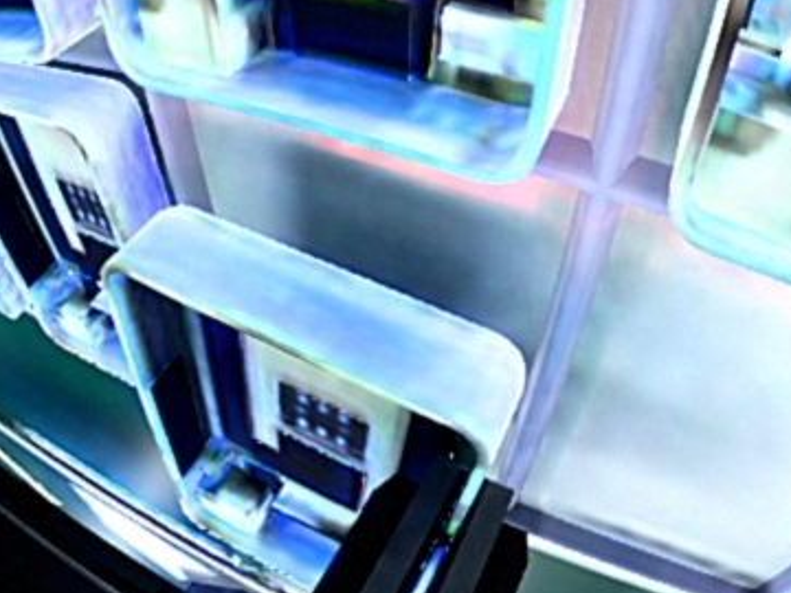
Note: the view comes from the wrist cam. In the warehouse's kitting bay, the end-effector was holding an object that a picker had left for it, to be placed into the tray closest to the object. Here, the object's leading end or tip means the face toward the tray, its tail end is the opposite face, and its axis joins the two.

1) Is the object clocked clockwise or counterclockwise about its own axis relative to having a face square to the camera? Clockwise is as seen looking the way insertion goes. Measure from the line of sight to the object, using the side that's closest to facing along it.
counterclockwise
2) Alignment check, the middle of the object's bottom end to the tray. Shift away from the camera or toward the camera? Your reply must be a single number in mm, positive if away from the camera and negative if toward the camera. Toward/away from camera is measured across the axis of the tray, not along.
-5.5
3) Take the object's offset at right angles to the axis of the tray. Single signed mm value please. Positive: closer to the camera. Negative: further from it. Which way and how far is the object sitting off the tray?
-5.5
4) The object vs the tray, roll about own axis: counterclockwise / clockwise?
clockwise
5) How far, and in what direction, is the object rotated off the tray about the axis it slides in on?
4.8 degrees clockwise
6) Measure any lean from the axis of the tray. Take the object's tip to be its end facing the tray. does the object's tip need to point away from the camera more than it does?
no
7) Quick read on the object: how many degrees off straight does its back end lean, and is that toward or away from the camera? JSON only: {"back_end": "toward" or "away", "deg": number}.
{"back_end": "toward", "deg": 3.6}
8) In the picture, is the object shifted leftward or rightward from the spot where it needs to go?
It's shifted rightward.
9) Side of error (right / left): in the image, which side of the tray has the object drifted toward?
Right
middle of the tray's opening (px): (355, 344)
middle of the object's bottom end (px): (326, 432)
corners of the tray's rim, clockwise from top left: (149, 78), (590, 192), (492, 516), (249, 410)
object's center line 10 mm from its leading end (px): (303, 467)
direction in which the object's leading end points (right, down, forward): [0.46, -0.64, 0.61]
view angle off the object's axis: 63.4°
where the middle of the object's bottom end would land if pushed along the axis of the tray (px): (367, 365)
